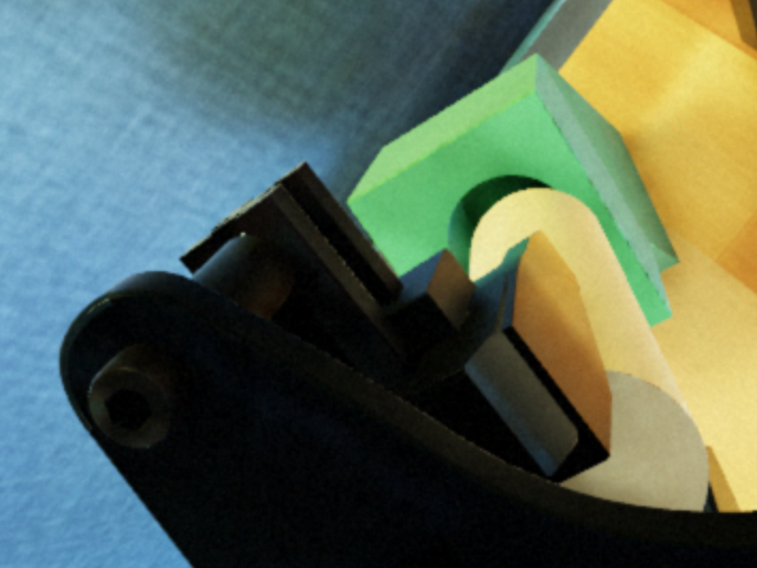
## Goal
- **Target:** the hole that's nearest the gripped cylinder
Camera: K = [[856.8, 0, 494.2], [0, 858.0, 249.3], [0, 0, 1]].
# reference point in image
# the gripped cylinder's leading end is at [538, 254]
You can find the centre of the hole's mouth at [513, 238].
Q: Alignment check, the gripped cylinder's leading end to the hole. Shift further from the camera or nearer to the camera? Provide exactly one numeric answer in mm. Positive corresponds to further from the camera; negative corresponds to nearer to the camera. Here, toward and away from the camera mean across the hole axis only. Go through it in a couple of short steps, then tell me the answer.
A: Leading end at [538, 254], hole at [513, 238]
Gap along the axis ≈ 11.9 mm
Pushed straight in, it lands at [539, 234]
Its miss has a component of 5.0 px nearer to the camera
Scale that way ≈ 4.08 px/mm
Offset = 5.0 / 4.08 = 1.2 mm
Answer: 1.2
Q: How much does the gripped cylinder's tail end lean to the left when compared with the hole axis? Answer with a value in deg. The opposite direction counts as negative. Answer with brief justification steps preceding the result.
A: Leading end at [538, 254]
50 mm back along its center line: [557, 348]
If it were straight, that would be at [536, 371]
The difference has a component of 19.2 px to the right
At about 6.22 px/mm, that's 19.2 / 6.22 = 3.1 mm
Its tail end leans asin(3.1 / 50) = 4° that way, so its leading end points to the left
Answer: -4
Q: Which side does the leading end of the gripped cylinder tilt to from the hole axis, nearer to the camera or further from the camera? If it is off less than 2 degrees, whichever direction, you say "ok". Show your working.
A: If it were straight, the gripped cylinder would be seen about 22° from end-on
It's seen about 18° from end-on
Its tail end leans 22 - 18 = 4° nearer to the camera, so its leading end points further from the camera
Answer: further
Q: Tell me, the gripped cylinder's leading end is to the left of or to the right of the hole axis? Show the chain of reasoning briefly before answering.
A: Leading end at [538, 254], hole at [513, 238]
Gap along the axis ≈ 11.9 mm
Pushed straight in, it lands at [539, 234]
Its miss has a component of 25.7 px to the right
Scale that way ≈ 4.37 px/mm
Offset = 25.7 / 4.37 = 5.9 mm
Answer: right
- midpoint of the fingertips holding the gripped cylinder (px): [577, 371]
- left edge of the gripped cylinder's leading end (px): [470, 251]
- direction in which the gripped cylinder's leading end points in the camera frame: [-0.01, -0.29, 0.96]
